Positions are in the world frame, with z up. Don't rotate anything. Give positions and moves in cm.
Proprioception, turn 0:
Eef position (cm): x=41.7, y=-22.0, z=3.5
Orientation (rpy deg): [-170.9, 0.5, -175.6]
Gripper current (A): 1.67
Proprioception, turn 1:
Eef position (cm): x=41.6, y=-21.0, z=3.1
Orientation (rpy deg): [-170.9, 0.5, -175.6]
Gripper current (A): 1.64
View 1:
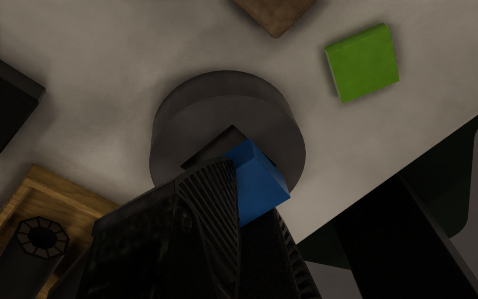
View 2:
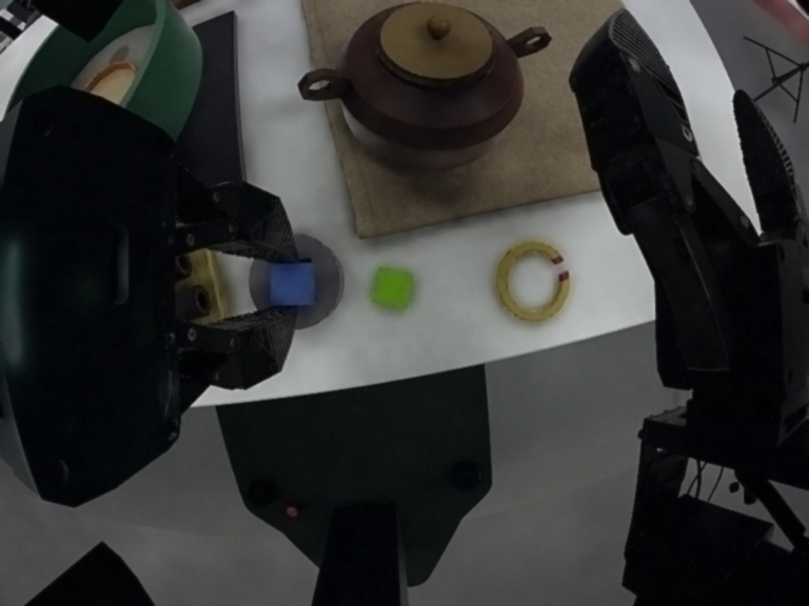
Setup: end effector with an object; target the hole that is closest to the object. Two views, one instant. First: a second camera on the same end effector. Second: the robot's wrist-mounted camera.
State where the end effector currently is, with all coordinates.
x=41.6, y=-21.0, z=3.1
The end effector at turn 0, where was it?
x=41.7, y=-22.0, z=3.5
